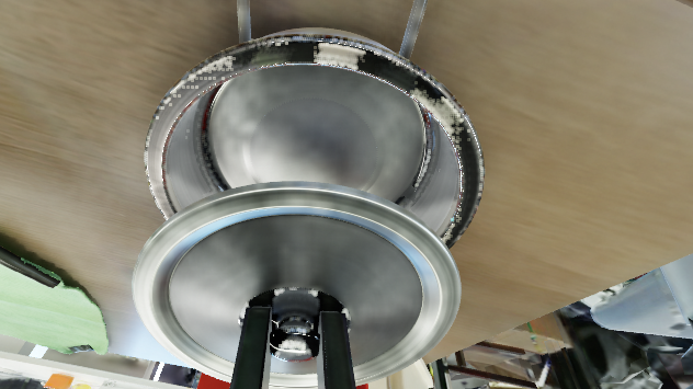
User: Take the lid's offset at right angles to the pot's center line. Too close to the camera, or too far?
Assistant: Too far.
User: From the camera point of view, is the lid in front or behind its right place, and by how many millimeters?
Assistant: Behind, 21.3 mm
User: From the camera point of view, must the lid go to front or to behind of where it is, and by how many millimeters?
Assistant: To front, 21.3 mm
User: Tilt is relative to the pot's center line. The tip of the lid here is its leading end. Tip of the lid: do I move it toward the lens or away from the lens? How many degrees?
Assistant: Toward the lens, 12°
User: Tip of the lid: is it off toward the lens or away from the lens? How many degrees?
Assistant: Away from the lens, 12°
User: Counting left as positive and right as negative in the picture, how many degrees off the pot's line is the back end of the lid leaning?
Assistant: -5°
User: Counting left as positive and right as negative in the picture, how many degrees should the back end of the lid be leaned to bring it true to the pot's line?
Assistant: 5°
